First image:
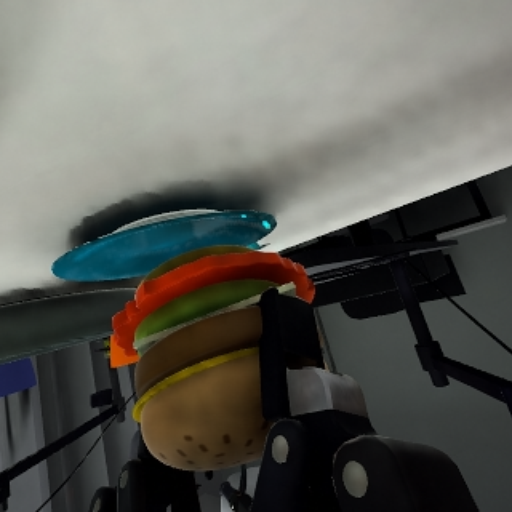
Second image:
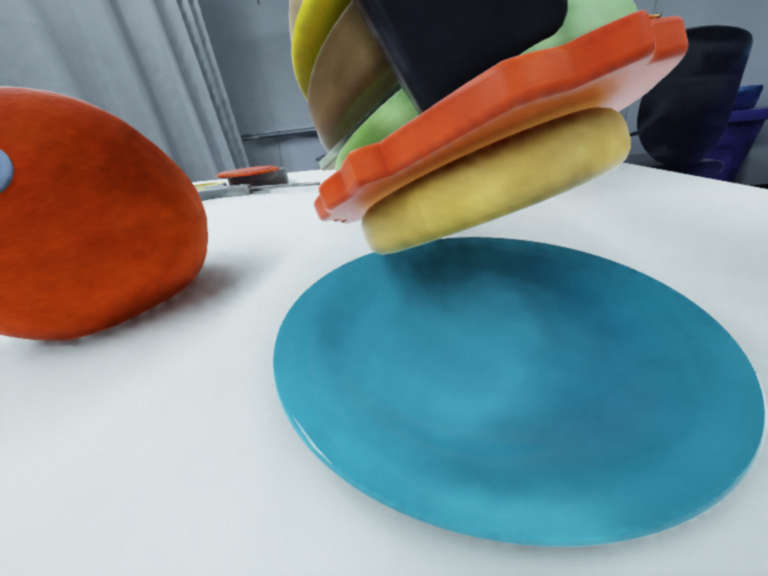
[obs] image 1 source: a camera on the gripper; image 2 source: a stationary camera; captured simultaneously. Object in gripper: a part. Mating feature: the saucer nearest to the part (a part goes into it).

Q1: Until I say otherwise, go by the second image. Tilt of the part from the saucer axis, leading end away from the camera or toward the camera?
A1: toward

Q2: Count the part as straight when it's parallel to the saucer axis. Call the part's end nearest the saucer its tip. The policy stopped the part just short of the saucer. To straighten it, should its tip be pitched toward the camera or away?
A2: Its tip should be pitched away from the camera.

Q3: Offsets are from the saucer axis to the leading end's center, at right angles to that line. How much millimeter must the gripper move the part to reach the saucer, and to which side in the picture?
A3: 2.7 mm to the left

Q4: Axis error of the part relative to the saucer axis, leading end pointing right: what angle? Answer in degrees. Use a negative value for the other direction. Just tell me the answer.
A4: 21

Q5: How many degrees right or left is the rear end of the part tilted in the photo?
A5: 21° left.

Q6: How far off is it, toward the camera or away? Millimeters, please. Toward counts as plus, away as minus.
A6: -11.9 mm

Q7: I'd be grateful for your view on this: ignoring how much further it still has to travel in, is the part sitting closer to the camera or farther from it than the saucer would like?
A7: farther

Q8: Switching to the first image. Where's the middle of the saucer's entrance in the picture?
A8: (173, 252)

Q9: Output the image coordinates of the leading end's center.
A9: (206, 284)

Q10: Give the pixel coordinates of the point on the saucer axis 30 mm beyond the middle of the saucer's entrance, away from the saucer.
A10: (187, 317)

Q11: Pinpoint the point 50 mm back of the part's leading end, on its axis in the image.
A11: (234, 407)

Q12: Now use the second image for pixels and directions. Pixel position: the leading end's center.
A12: (484, 218)

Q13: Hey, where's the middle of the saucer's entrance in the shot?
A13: (468, 301)

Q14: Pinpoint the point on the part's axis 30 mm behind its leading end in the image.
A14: (446, 101)

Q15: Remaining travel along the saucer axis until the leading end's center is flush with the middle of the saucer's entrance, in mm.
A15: 18.5 mm

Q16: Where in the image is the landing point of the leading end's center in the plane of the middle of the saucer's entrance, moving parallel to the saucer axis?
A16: (479, 280)

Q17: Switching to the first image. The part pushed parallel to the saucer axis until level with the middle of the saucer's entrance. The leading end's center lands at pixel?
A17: (197, 244)
